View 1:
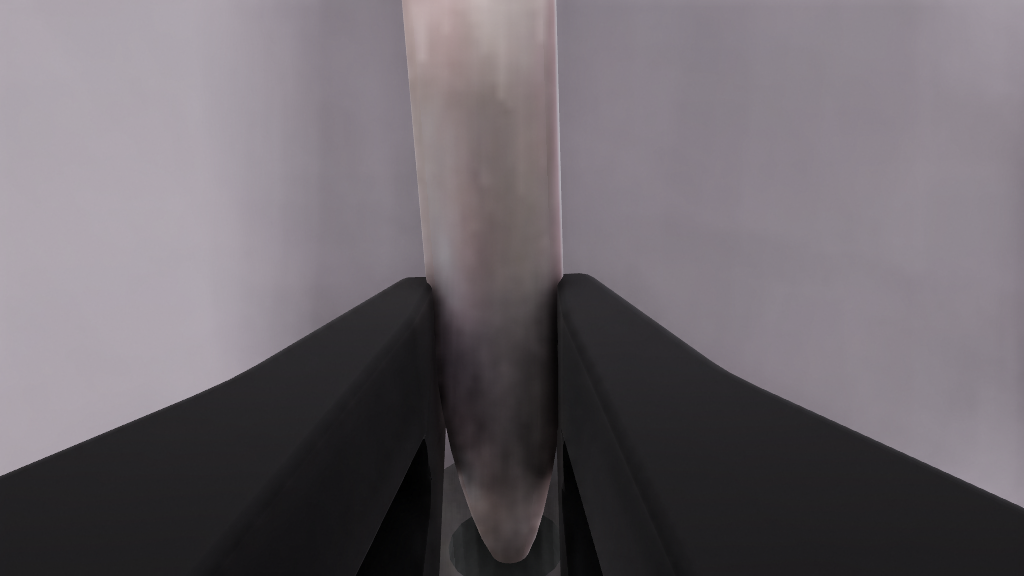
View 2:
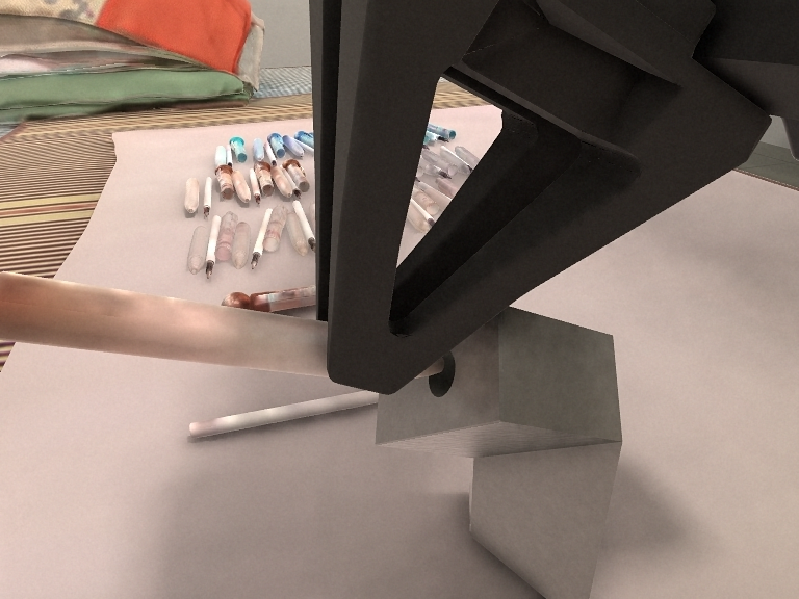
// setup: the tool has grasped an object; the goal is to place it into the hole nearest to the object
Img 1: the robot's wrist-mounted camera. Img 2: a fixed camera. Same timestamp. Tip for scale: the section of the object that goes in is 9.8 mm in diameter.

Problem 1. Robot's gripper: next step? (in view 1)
Tilt the object's rear end 4 deg towards the camera, pivoting on its leading end. Shift the object 2 mm away from the camera. Then slide it straight in.
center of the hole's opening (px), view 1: [506, 545]
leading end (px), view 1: [509, 551]
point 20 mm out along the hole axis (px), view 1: [495, 364]
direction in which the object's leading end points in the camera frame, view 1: [0.04, 0.91, 0.41]
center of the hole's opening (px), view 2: [441, 372]
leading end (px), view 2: [440, 364]
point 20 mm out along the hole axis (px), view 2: [359, 356]
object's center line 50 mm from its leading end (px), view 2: [203, 332]
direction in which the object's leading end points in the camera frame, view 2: [0.90, 0.16, 0.41]
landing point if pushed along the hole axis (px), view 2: [443, 365]
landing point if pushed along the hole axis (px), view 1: [510, 558]

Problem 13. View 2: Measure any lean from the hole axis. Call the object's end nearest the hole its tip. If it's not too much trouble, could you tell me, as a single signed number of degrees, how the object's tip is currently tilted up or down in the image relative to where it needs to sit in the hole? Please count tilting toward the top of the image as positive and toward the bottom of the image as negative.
+4°
